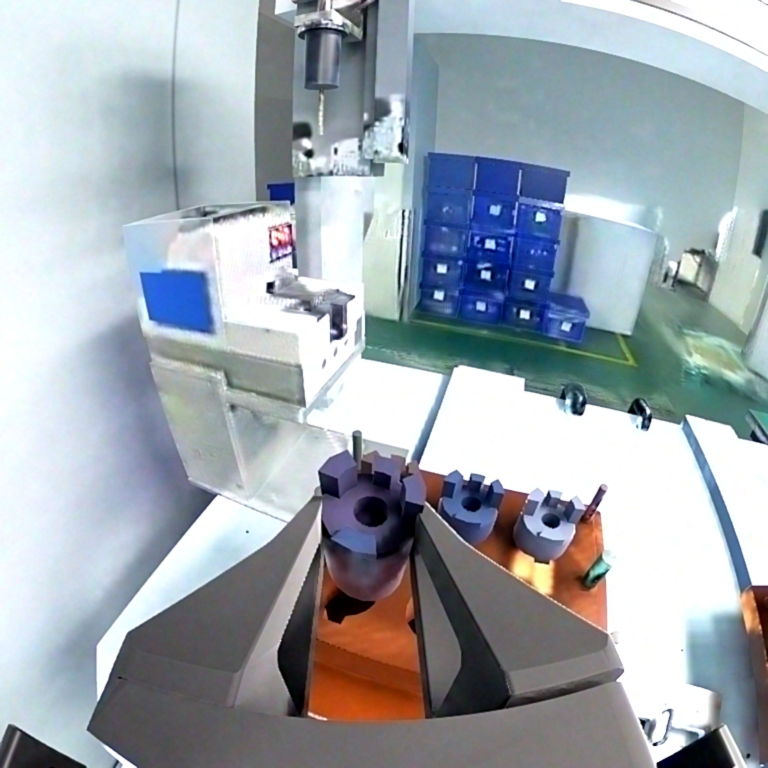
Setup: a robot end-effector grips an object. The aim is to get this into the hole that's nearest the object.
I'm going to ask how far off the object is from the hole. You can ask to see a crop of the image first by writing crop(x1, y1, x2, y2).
crop(210, 350, 540, 680)
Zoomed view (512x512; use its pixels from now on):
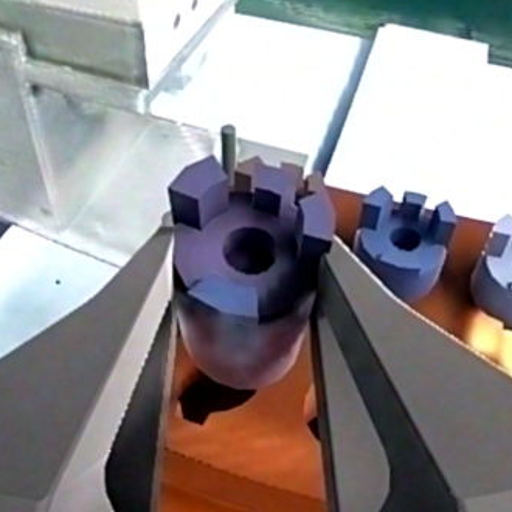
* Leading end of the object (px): (242, 338)
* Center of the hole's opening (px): (211, 372)
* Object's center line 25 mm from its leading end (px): (243, 302)
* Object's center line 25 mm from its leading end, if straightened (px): (242, 283)
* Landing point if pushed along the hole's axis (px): (242, 373)
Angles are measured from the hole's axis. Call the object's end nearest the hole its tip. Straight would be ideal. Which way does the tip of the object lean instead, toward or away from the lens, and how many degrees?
Away from the lens, 12°
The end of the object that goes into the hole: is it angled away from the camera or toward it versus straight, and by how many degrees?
Away from the camera, 12°
